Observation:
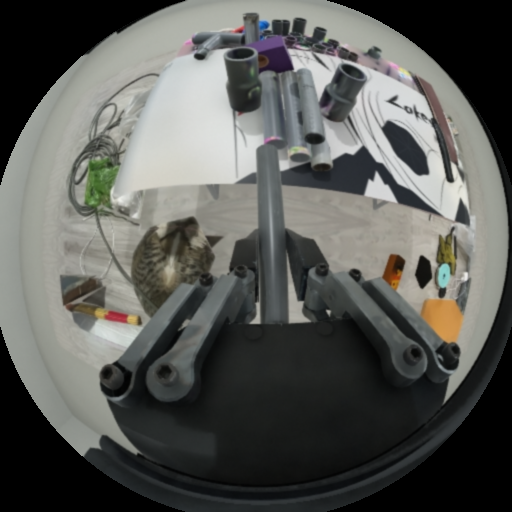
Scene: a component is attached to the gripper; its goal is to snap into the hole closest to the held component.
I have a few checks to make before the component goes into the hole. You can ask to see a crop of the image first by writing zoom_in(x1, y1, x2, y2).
zoom_in(150, 0, 380, 230)
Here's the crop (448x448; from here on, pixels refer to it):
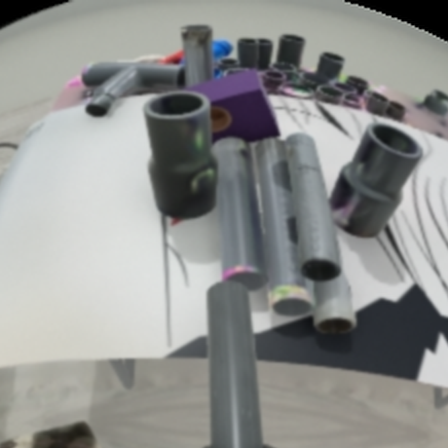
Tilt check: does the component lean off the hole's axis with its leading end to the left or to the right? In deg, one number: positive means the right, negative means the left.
-1.5
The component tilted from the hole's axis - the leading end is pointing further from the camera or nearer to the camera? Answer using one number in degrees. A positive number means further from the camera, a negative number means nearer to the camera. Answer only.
+14.3
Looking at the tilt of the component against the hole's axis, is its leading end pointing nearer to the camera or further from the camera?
Further
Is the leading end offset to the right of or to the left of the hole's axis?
Right
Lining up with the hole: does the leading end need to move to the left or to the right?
Left
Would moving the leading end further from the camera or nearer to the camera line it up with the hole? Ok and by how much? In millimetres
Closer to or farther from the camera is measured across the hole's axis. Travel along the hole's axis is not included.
5.9 mm further
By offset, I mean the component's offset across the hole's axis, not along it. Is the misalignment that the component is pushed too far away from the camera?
No
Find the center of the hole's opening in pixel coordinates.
[212, 119]
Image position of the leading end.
[227, 294]
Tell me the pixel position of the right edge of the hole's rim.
[227, 119]
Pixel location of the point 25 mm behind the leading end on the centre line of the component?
[230, 336]
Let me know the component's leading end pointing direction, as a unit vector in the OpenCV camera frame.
[-0.02, -0.98, 0.19]
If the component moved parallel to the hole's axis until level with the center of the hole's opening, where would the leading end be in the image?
[218, 113]
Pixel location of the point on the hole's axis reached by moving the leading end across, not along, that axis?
[218, 300]
